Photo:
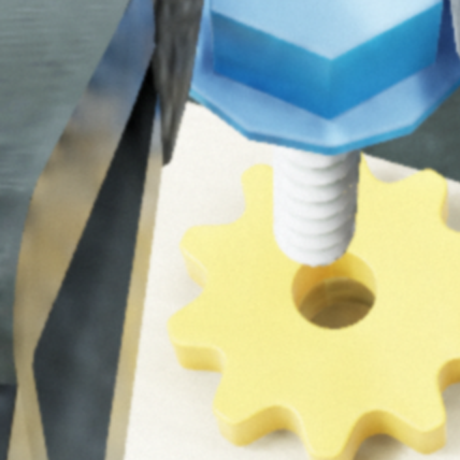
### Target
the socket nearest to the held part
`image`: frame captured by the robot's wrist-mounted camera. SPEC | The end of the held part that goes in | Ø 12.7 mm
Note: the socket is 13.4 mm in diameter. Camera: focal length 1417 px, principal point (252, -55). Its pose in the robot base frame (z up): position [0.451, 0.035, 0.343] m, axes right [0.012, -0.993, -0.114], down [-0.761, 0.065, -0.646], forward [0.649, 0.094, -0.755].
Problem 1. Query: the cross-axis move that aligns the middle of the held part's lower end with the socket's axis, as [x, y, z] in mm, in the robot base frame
[8.0, -0.5, 0.0]
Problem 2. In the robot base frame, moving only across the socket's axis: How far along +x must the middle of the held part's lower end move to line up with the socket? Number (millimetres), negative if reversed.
8.0
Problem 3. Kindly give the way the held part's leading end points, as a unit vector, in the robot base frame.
[0.00, 0.09, -1.00]
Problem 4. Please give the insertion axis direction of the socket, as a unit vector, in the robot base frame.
[0.00, 0.00, -1.00]
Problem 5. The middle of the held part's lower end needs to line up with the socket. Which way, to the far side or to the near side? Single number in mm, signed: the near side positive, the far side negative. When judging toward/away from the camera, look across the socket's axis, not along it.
-7.9
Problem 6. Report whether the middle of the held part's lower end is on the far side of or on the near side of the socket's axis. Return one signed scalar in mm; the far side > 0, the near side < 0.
-7.9
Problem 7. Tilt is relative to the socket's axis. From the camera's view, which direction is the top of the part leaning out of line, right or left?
Right
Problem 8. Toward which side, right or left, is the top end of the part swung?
right
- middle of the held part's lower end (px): (314, 229)
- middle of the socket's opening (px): (334, 288)
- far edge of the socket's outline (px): (328, 250)
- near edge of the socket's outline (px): (340, 328)
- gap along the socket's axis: 33.3 mm
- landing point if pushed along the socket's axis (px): (332, 336)
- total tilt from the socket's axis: 5 degrees
